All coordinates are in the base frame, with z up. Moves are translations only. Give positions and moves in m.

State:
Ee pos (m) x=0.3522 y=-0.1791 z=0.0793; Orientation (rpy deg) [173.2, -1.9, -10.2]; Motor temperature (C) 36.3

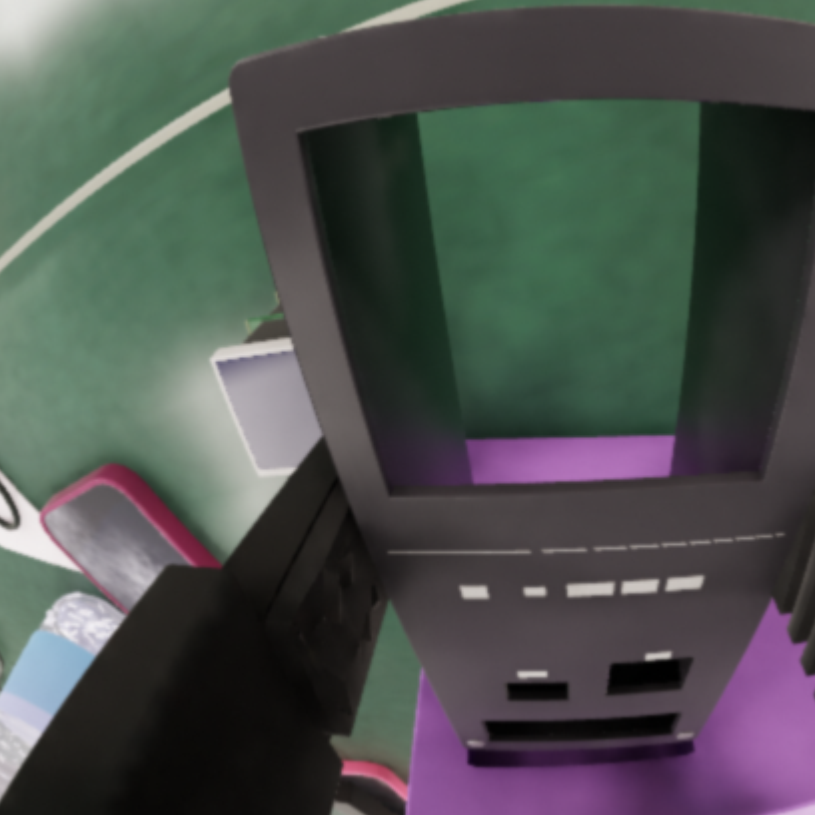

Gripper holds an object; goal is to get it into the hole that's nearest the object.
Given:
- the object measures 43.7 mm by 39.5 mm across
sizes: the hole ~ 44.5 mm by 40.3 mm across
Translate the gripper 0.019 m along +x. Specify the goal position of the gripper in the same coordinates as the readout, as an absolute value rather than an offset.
x=0.3712 y=-0.1791 z=0.0793
